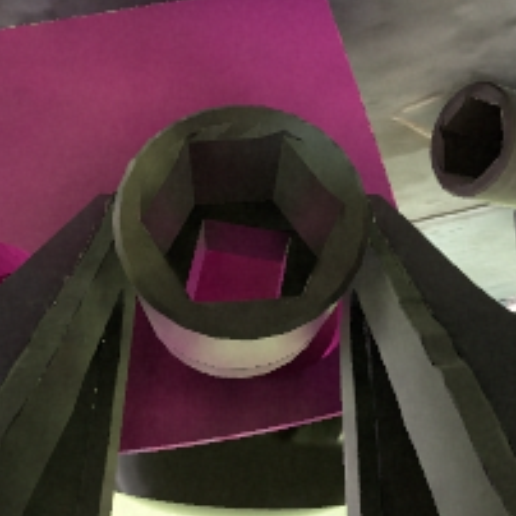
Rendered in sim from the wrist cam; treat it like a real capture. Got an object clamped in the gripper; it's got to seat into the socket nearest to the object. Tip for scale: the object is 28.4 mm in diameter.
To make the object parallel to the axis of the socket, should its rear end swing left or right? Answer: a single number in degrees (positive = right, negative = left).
-1

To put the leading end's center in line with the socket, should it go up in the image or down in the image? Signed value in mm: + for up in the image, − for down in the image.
1.4

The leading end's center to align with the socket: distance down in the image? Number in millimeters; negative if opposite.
-1.4

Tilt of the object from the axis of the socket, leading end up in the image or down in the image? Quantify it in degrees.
Down, 2°
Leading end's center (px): (236, 292)
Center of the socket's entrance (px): (262, 287)
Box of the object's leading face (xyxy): [146, 211, 325, 378]
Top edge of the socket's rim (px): (259, 200)
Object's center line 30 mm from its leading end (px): (240, 235)

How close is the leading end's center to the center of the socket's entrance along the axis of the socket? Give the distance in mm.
Can't tell exactly when looking along the axis: probably 1 to 14 mm. A side view would help.
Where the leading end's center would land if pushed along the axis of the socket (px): (236, 296)
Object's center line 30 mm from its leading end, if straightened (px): (235, 242)
